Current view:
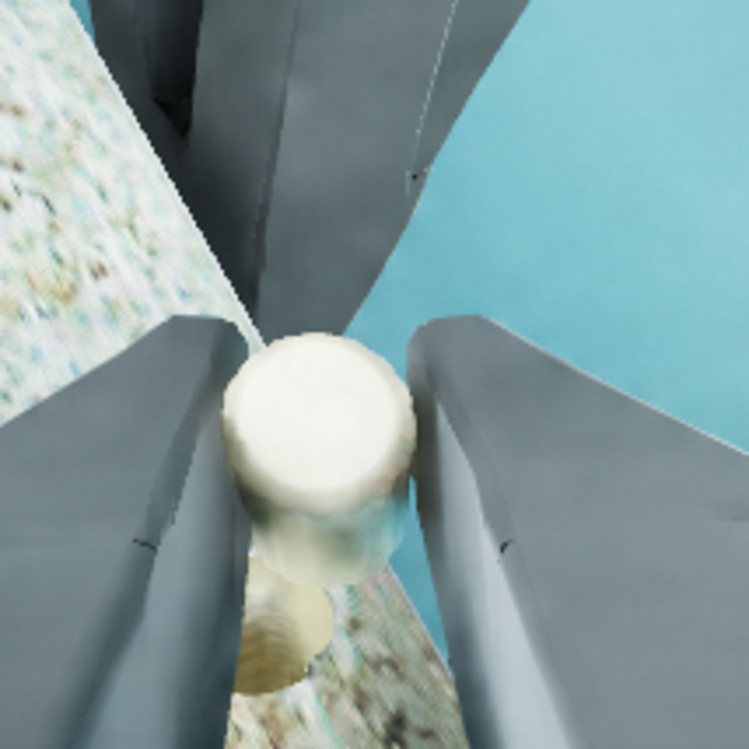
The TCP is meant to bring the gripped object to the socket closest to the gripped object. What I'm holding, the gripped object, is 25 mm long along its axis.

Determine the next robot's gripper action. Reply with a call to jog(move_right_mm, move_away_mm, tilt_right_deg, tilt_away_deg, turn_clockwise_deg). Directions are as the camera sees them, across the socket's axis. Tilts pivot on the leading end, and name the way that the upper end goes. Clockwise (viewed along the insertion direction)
jog(-3.7, -0.5, 1, 24, 0)
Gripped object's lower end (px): (325, 516)
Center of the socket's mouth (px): (257, 623)
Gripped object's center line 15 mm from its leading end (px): (320, 459)
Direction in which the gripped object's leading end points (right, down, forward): [-0.10, 0.24, 0.97]
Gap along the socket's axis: 8.7 mm
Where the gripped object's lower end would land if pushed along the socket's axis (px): (328, 610)
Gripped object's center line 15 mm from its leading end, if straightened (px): (317, 329)
